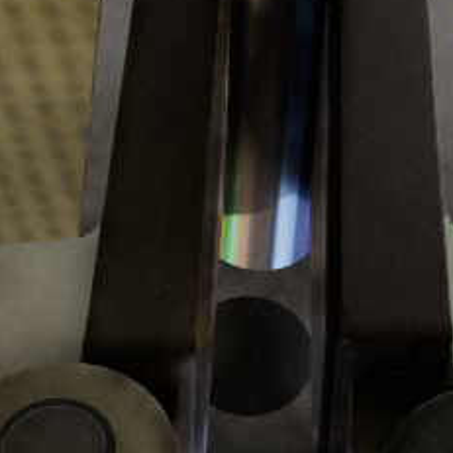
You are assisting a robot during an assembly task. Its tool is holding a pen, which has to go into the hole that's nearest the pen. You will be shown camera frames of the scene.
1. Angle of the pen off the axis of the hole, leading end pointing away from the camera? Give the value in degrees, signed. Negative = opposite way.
-15
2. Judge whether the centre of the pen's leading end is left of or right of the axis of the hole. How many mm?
0.1 mm right
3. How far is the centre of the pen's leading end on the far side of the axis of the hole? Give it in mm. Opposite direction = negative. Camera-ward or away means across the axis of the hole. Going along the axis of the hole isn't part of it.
3.5
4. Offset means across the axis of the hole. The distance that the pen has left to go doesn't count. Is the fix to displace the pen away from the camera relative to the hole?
No
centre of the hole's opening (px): (248, 354)
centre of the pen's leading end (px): (258, 235)
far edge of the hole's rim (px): (253, 296)
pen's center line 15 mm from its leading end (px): (269, 96)
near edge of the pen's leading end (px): (255, 277)
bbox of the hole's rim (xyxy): [182, 296, 313, 416]
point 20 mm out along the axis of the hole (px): (257, 243)
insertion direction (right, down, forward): [-0.07, 0.59, 0.80]
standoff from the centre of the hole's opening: 15.3 mm
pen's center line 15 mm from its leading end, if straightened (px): (266, 133)
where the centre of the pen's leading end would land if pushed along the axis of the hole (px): (251, 319)
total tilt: 15°
